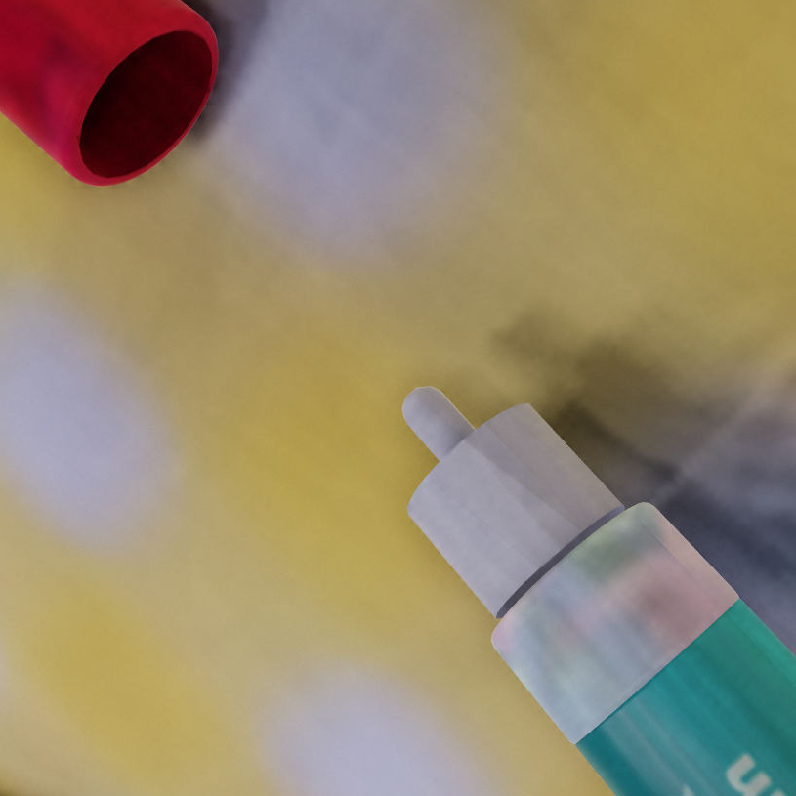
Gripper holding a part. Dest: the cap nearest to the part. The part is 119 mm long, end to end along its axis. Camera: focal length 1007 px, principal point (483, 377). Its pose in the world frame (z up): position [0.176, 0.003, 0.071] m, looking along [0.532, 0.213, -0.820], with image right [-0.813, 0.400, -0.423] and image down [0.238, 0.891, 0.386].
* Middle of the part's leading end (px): (411, 392)
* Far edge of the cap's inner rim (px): (179, 134)
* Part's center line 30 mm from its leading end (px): (683, 701)
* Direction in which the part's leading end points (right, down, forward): [-0.65, -0.70, 0.30]
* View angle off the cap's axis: 61°
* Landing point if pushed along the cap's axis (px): (121, 156)
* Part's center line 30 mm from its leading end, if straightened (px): (720, 644)
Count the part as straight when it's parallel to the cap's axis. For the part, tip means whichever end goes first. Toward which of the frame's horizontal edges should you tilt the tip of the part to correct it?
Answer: Toward the bottom edge
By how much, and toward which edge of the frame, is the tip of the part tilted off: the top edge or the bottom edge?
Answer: 9° toward the top edge
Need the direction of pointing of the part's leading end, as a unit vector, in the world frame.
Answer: [0.52, -0.82, -0.24]
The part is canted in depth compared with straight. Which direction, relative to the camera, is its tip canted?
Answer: Away from the camera
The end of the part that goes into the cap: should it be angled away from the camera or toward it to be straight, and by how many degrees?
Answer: Toward the camera, 11°
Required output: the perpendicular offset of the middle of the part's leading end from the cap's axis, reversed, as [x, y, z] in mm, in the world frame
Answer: [-3.9, -2.5, -1.2]
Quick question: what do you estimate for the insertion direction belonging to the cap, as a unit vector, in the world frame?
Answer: [0.54, -0.84, 0.00]
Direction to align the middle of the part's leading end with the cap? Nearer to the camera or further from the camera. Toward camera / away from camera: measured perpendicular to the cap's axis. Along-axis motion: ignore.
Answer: Nearer
